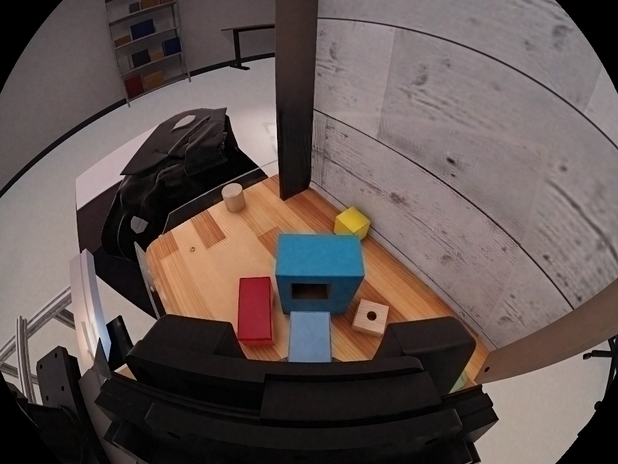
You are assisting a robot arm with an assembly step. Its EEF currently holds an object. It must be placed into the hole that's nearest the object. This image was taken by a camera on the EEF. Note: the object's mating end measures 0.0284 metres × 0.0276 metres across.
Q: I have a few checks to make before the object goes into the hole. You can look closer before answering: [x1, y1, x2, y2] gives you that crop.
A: [250, 270, 380, 400]
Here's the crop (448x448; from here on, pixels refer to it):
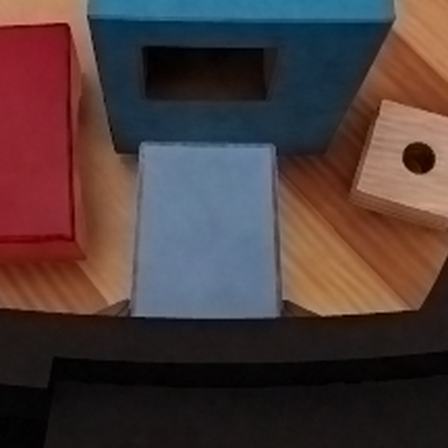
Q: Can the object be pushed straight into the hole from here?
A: Not yet. Tilt the object's rear end 13° further from the camera, pivoting on its leading end. Shift the object 6.7 mm nearer to the camera. Then push it straight in.
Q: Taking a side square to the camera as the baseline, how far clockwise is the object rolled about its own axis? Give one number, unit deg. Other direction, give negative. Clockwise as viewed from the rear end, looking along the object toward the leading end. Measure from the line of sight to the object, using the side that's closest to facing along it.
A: 1
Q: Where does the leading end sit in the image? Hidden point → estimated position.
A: (206, 172)
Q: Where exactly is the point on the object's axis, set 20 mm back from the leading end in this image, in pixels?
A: (205, 256)
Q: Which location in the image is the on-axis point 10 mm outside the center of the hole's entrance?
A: (208, 118)
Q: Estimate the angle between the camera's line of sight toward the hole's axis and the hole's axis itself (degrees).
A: 66
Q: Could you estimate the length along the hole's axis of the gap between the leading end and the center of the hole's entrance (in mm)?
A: 20.4
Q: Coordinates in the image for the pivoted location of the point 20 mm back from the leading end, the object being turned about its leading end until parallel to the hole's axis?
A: (206, 262)
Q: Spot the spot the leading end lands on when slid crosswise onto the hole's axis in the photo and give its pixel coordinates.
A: (208, 163)
